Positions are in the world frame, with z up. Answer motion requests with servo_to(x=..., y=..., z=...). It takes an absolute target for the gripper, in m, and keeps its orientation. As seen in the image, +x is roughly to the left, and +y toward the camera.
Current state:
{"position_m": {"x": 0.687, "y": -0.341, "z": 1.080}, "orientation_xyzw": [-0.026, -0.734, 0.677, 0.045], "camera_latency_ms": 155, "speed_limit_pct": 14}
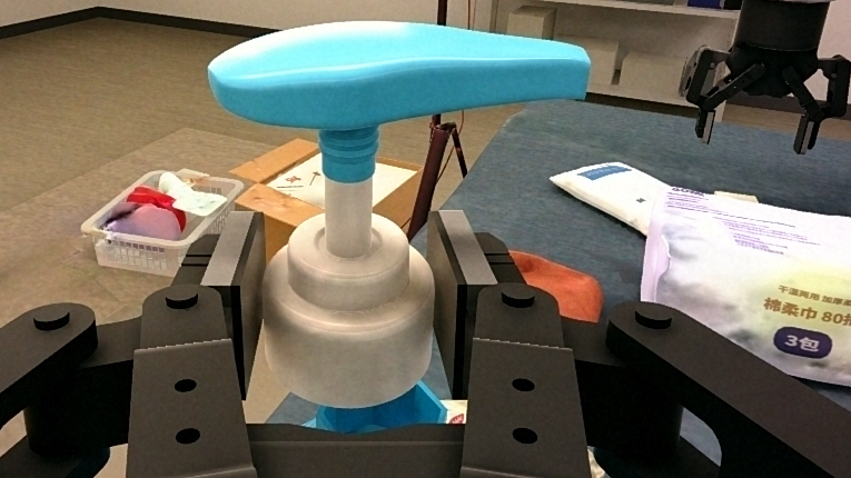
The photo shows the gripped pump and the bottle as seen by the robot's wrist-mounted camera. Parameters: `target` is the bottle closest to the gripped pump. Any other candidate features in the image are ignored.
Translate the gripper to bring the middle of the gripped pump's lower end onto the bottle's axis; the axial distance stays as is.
servo_to(x=0.678, y=-0.343, z=1.080)
